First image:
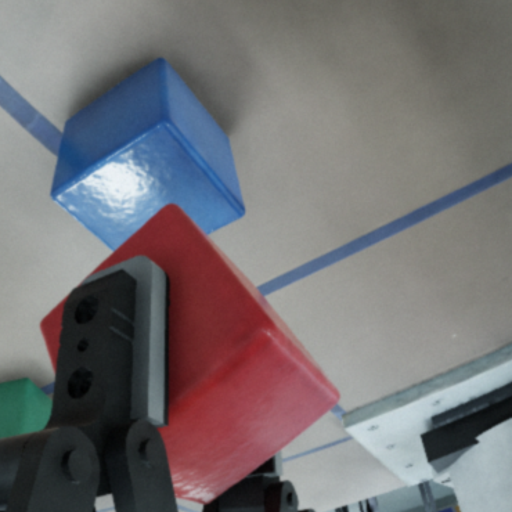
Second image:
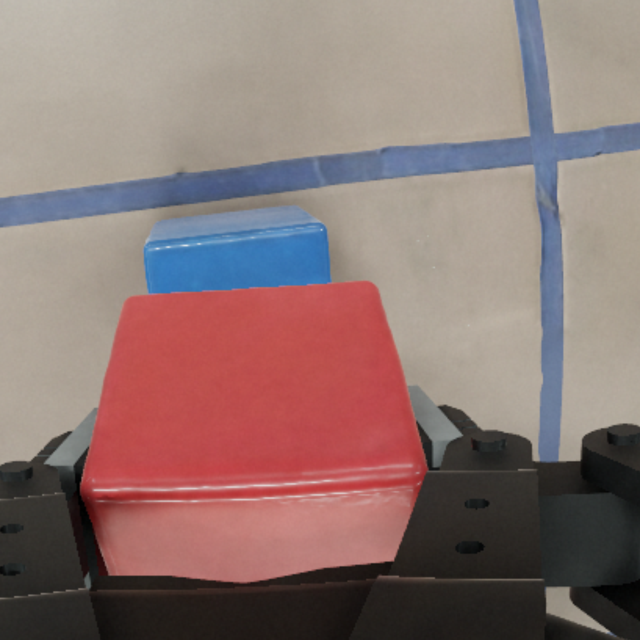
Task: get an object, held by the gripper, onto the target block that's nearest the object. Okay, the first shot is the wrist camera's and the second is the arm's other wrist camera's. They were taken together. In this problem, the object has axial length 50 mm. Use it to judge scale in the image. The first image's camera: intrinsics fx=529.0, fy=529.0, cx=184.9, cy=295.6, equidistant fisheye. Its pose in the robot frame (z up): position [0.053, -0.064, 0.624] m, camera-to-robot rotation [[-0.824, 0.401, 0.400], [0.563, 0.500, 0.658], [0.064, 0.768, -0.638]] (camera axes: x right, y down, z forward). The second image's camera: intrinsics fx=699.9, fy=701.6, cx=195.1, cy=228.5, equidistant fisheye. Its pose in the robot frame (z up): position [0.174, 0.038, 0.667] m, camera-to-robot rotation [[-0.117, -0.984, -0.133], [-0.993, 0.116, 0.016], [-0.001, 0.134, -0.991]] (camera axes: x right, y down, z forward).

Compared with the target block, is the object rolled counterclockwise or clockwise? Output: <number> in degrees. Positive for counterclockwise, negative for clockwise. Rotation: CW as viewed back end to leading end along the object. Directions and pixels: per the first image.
-1
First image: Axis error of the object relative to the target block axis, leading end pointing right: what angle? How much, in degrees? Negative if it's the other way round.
-20
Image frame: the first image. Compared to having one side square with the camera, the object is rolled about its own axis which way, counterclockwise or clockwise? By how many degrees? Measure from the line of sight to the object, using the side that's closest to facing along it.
15° counterclockwise
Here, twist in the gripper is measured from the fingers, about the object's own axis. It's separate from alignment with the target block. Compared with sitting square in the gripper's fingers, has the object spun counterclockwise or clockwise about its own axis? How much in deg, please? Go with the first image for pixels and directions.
1° clockwise
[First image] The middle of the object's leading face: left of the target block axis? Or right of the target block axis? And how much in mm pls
0.0 mm
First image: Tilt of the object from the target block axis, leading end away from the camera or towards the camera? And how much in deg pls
8° away
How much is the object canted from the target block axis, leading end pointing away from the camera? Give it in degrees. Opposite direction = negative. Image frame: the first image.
8
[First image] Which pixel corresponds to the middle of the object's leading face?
(152, 302)
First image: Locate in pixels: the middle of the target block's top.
(150, 207)
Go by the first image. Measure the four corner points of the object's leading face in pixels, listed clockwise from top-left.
(34, 321), (169, 196), (253, 285), (140, 382)
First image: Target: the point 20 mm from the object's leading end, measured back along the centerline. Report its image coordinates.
(181, 349)
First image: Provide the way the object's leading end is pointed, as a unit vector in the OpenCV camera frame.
[-0.41, -0.61, 0.67]
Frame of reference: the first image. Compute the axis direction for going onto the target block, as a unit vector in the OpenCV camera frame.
[-0.06, -0.77, 0.64]
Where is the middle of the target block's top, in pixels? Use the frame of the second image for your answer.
(244, 326)
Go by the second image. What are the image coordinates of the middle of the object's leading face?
(256, 379)
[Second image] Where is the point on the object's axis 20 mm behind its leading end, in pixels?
(257, 449)
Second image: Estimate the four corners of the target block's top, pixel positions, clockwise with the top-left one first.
(141, 246), (326, 225), (340, 399), (165, 421)
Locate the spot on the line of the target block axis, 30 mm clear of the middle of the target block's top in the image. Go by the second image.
(253, 362)
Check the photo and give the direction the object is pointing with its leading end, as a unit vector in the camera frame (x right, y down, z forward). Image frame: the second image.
[0.05, -0.49, 0.87]
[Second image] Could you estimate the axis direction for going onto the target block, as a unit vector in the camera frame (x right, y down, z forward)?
[0.00, -0.13, 0.99]
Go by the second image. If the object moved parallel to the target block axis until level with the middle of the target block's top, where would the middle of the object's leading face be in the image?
(243, 326)
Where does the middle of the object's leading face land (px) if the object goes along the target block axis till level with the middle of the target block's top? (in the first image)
(150, 207)
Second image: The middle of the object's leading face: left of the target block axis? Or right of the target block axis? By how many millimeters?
0.2 mm left
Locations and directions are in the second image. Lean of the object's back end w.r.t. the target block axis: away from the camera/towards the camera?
away
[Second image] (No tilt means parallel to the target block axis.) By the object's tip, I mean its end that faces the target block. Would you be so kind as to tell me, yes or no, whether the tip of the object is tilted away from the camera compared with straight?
No
